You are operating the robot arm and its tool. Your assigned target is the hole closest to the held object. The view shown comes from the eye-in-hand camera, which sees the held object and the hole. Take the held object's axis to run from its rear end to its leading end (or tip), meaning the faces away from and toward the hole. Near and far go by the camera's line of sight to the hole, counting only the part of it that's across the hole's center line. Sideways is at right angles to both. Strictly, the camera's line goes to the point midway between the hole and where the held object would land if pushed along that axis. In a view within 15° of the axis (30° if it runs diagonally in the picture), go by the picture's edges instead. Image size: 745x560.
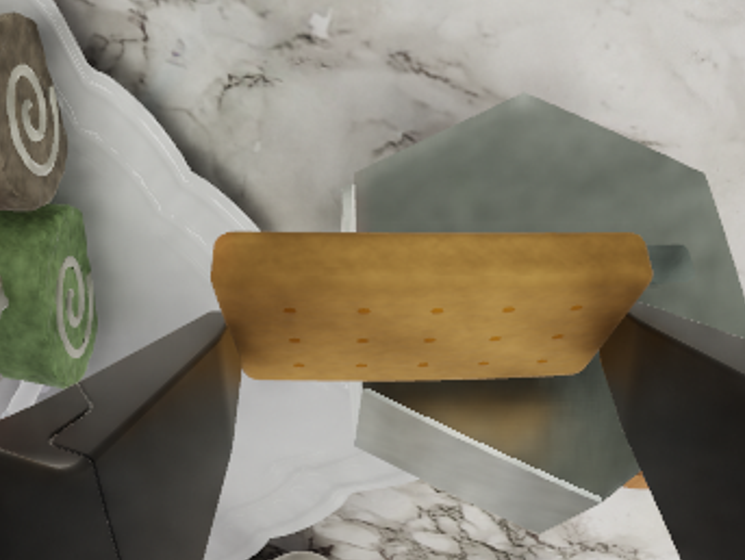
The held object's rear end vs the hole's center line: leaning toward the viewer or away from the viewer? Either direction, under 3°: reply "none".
none

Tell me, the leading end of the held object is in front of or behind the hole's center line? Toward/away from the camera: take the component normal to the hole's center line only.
In front

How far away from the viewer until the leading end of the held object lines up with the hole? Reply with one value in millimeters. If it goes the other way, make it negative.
35

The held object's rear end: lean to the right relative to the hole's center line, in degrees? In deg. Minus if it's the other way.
0

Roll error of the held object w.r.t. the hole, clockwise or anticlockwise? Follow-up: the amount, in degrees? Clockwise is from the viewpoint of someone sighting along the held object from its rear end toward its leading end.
Clockwise, 1°

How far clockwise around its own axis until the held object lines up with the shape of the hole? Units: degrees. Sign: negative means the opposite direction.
-1

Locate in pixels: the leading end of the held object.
[417, 362]

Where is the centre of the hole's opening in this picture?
[563, 267]

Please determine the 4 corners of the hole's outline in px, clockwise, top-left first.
[414, 250], [686, 243], [697, 281], [417, 292]

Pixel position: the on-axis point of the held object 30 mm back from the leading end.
[442, 278]

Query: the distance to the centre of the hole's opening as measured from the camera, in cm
14.6 cm

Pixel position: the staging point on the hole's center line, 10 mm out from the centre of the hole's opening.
[577, 242]

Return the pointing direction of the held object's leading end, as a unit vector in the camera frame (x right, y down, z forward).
[-0.06, 0.58, 0.81]

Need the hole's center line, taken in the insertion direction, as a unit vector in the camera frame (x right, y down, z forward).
[-0.06, 0.57, 0.82]

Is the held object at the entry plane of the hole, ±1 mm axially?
No

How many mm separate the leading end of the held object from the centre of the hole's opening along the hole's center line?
8 mm

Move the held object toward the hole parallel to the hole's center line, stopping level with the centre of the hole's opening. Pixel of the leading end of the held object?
[411, 378]

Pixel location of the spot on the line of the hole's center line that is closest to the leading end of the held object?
[574, 247]

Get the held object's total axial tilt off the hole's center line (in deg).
1°
